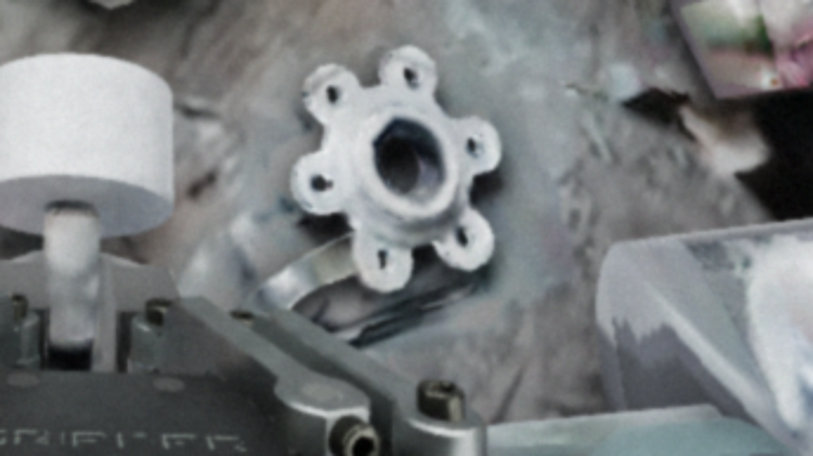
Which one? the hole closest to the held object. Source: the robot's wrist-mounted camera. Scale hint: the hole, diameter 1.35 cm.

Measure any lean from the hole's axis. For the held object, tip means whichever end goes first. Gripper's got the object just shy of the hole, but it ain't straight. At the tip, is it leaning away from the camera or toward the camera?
Toward
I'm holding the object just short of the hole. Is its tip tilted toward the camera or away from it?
Toward the camera.
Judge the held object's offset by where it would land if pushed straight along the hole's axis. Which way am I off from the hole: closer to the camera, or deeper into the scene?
Closer to the camera.
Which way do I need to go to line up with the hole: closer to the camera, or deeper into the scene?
Deeper into the scene.
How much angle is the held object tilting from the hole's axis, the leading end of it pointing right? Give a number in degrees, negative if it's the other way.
-0.4
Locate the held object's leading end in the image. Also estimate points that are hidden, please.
(73, 209)
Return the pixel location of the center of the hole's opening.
(71, 209)
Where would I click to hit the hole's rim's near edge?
(71, 199)
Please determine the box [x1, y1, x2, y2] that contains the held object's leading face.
[45, 208, 100, 210]
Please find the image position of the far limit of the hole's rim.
(71, 218)
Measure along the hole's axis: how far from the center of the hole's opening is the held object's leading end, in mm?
1.5 mm
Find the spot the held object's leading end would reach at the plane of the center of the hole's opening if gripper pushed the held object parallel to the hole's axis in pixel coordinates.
(73, 202)
